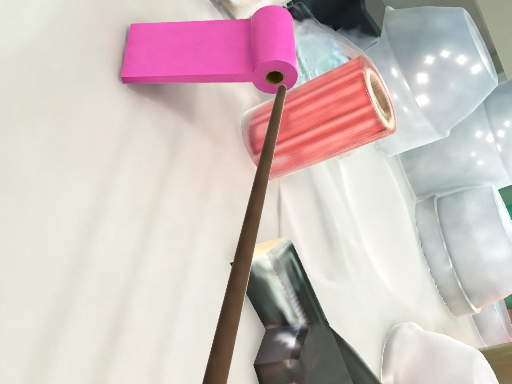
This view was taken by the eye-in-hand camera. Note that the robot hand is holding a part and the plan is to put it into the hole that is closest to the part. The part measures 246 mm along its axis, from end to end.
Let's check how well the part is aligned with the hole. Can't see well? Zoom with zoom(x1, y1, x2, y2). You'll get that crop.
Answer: zoom(230, 40, 330, 140)
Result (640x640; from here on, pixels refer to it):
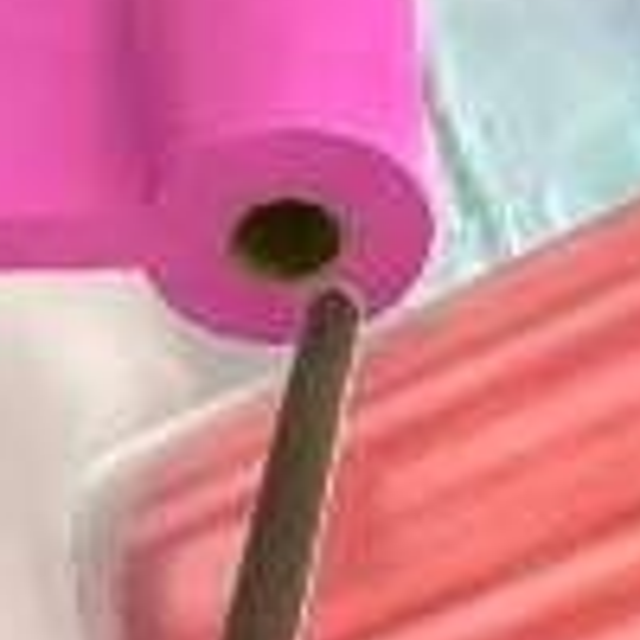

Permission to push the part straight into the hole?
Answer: No. Tilt the part's rear end 10.6° right and 8.2° away from the camera, pivoting on its leading end. Move the part 3.4 mm left and 1.8 mm away from the camera. Then push it straight in.
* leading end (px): (337, 301)
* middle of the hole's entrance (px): (286, 240)
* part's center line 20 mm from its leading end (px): (294, 488)
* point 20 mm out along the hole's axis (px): (297, 449)
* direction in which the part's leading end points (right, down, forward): [0.17, -0.75, 0.64]
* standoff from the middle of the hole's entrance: 8.2 mm
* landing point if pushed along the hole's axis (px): (331, 218)
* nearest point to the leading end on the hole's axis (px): (290, 323)
